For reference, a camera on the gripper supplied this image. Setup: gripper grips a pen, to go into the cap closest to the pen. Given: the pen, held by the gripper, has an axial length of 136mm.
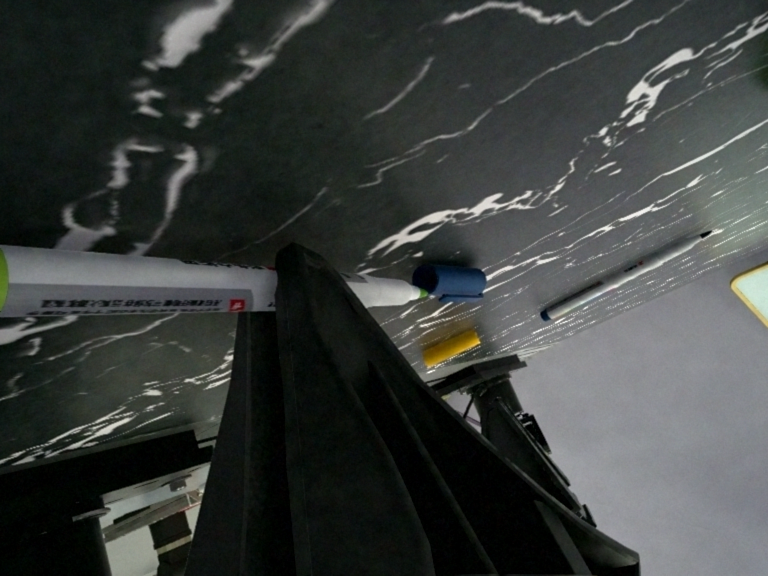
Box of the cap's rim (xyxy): [413, 266, 436, 292]
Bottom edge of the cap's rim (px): (424, 293)

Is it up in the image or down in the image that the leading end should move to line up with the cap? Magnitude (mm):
Up, 4.7 mm

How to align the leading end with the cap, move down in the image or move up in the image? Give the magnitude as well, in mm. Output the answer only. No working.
Up, 4.7 mm
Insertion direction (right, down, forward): [0.56, 0.02, 0.83]
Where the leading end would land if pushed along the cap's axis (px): (429, 293)
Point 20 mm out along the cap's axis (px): (394, 277)
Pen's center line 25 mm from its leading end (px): (386, 292)
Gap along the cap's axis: 2.2 mm

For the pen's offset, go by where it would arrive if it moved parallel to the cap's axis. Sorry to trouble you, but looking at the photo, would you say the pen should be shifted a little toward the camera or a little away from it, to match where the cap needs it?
away

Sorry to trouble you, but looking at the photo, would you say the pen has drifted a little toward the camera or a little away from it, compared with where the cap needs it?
toward
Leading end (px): (426, 293)
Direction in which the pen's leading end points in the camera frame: [0.55, 0.02, 0.83]

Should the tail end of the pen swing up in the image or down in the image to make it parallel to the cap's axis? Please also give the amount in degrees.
Down, 0.2 degrees
